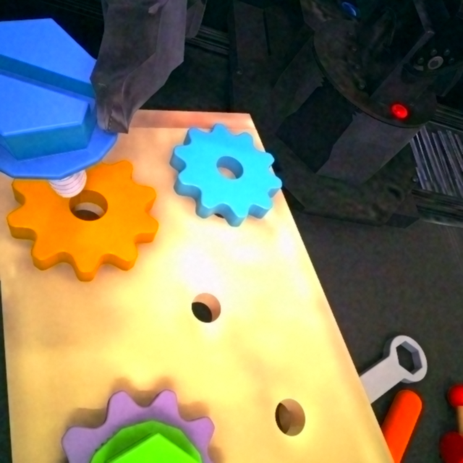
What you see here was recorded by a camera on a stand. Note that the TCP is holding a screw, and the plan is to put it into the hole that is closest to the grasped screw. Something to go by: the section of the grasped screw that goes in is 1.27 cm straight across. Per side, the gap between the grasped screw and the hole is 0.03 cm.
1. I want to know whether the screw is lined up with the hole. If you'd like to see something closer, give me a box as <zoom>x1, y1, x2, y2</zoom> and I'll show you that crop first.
<zoom>0, 50, 220, 270</zoom>
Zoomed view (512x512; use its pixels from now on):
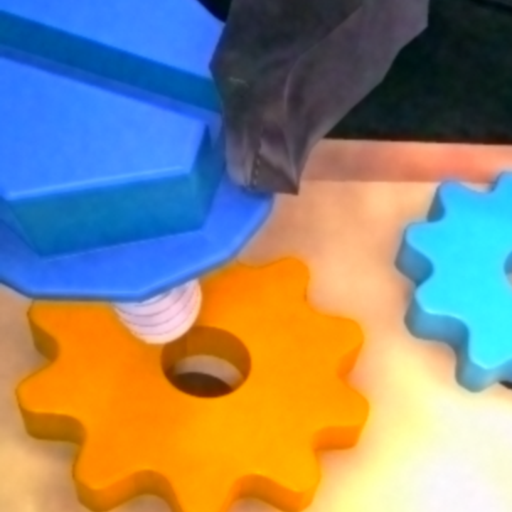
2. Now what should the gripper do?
Swing the screw's back end 6° right and 15° away from the camera, pivoting on its bottom. Move the screw 6.7 mm right. Then guide it straight in.
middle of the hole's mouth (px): (206, 360)
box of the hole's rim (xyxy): [160, 325, 251, 397]
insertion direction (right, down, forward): [-0.35, 0.47, 0.81]
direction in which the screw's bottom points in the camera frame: [-0.27, 0.22, 0.94]
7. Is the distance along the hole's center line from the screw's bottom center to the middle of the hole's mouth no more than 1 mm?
no
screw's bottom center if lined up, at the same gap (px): (210, 315)
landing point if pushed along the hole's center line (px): (161, 356)
